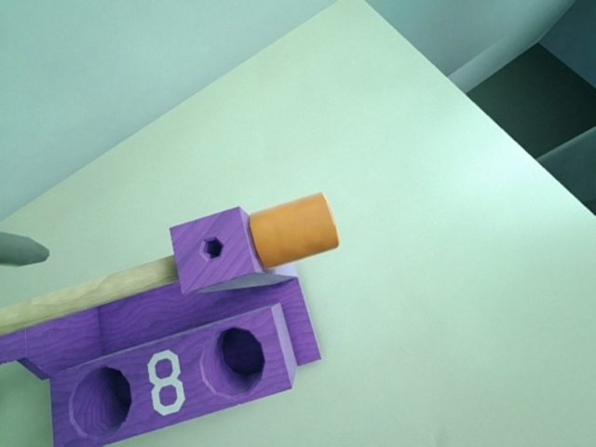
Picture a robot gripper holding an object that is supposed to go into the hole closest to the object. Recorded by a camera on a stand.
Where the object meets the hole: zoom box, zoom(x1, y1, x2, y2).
zoom(0, 90, 350, 440)
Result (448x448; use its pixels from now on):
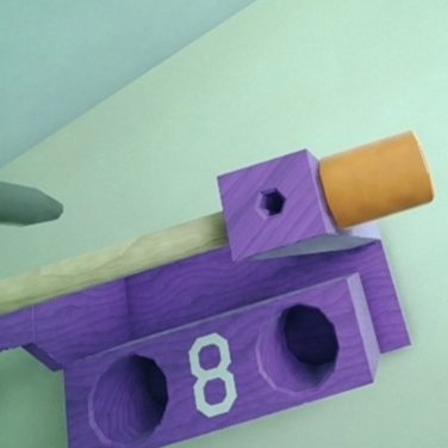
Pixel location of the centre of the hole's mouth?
[270, 203]
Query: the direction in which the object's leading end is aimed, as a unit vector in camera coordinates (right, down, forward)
[0.11, 0.28, 0.95]
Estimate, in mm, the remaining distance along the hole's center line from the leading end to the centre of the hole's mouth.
42 mm
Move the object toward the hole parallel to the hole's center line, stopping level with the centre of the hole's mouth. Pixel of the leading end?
[237, 227]
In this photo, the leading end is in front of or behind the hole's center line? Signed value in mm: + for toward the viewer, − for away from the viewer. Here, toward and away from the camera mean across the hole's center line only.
-7
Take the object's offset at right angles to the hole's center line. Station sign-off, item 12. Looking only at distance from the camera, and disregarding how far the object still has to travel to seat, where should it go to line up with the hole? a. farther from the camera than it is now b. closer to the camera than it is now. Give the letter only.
b
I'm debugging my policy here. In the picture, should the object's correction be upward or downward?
Upward
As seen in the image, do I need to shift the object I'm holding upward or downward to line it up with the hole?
upward
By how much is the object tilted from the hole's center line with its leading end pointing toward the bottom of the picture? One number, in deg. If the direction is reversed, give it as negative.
4
